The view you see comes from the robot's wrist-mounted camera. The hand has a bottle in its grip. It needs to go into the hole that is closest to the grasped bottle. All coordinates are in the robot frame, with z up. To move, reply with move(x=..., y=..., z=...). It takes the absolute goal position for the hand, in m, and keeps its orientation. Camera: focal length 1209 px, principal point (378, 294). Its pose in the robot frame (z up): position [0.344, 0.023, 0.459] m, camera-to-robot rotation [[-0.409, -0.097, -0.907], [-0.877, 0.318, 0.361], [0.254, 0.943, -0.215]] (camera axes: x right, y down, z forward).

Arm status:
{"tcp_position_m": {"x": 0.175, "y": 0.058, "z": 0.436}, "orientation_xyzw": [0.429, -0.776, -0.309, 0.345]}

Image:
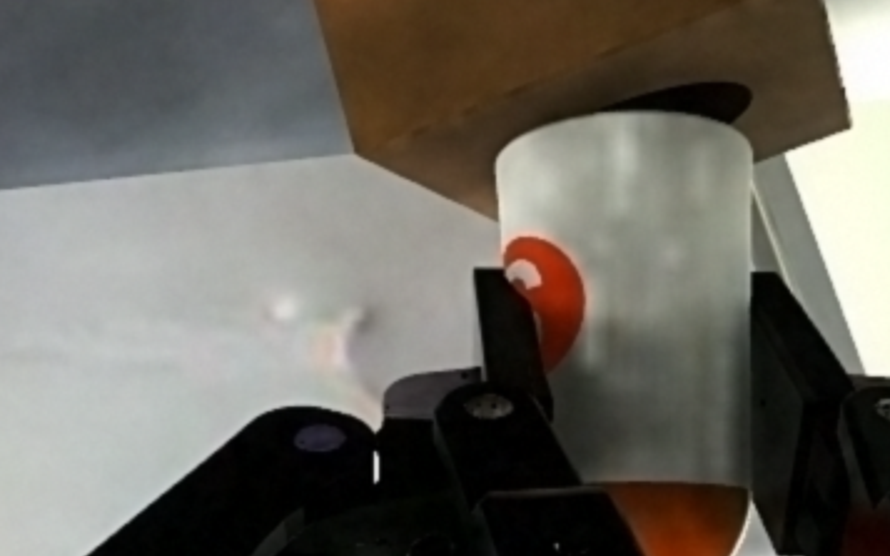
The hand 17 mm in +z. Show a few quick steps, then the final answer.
Now at {"x": 0.175, "y": 0.058, "z": 0.436}
Move by {"x": 0.000, "y": 0.000, "z": 0.017}
x: 0.175 + 0.000 = 0.175
y: 0.058 + 0.000 = 0.058
z: 0.436 + 0.017 = 0.453
Answer: move(x=0.175, y=0.058, z=0.453)
